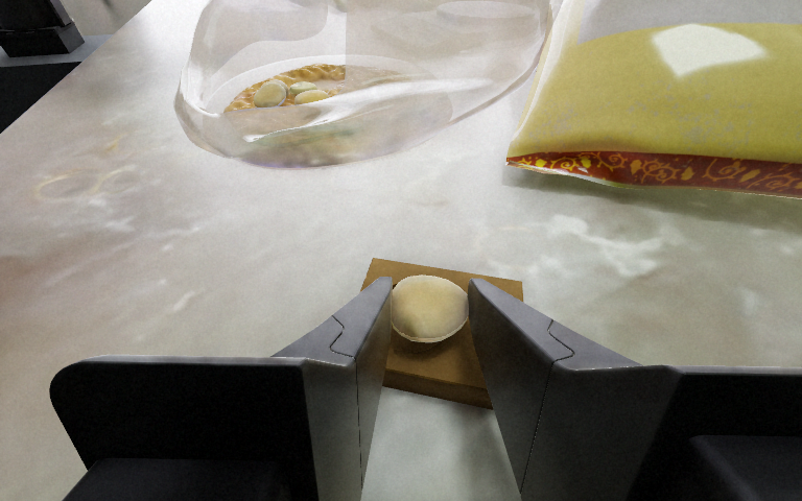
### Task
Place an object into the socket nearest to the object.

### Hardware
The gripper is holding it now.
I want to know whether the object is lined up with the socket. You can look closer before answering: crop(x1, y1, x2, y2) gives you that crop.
crop(320, 200, 510, 390)
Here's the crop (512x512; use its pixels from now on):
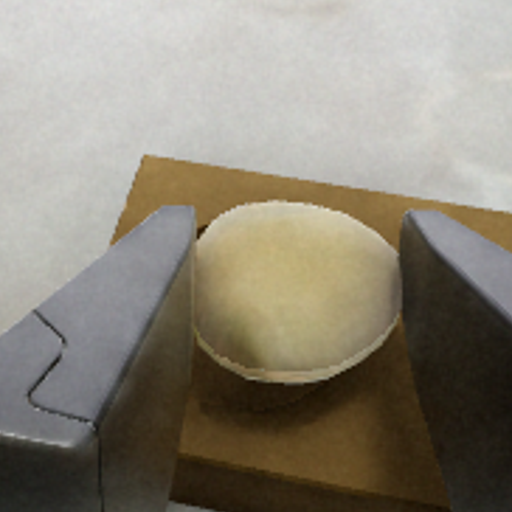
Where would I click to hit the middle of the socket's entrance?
(255, 307)
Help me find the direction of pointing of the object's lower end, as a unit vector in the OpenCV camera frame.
[-0.01, 0.80, 0.60]
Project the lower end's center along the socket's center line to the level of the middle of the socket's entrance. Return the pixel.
(287, 336)
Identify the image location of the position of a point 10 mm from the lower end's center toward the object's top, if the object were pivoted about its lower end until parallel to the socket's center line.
(296, 261)
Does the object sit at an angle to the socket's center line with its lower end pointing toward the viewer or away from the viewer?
toward
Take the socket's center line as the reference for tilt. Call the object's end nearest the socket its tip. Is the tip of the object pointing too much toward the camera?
Yes
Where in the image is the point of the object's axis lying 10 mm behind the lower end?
(295, 252)
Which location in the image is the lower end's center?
(290, 308)
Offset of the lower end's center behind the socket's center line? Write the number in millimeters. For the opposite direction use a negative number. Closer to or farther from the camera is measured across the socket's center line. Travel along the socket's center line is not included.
-4
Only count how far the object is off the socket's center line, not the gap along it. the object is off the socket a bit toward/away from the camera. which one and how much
toward, 4 mm
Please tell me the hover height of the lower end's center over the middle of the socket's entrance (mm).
6 mm
